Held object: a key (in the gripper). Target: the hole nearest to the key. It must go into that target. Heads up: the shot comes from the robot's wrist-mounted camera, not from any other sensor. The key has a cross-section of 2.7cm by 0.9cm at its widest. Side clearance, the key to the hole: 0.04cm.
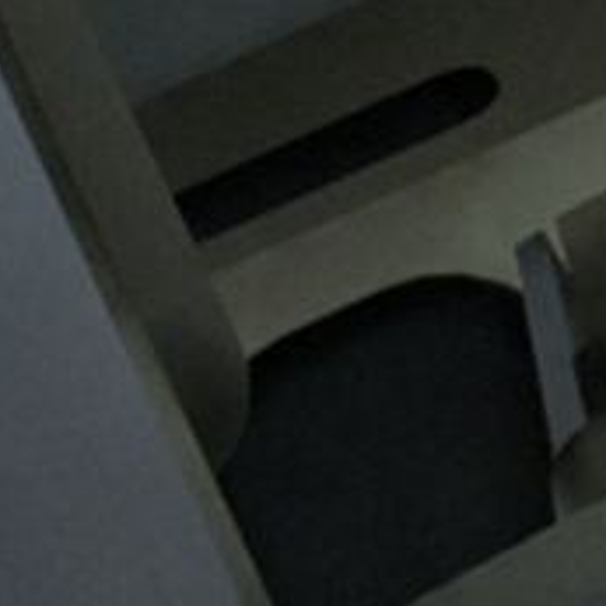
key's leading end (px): [337, 312]
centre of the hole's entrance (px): [294, 170]
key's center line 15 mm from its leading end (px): [433, 534]
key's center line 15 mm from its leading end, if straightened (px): [423, 535]
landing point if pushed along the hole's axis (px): [299, 212]
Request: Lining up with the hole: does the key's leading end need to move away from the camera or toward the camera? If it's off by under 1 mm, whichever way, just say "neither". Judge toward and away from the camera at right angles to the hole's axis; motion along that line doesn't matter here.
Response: toward
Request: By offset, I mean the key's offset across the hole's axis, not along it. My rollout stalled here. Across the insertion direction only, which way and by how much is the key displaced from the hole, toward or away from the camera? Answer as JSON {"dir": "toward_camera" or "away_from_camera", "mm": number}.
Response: {"dir": "away_from_camera", "mm": 7.6}
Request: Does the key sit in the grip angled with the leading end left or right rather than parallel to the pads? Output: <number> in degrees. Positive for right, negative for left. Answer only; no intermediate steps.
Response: 3
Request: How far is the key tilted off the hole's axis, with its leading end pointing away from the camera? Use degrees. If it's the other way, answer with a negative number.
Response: -5
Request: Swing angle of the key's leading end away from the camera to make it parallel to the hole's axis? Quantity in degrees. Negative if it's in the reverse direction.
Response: 5
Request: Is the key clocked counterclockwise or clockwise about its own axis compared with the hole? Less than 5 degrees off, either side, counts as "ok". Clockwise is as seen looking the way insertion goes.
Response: ok
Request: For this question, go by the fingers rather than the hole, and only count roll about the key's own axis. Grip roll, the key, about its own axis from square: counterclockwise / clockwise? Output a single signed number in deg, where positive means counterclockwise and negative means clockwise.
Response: -5
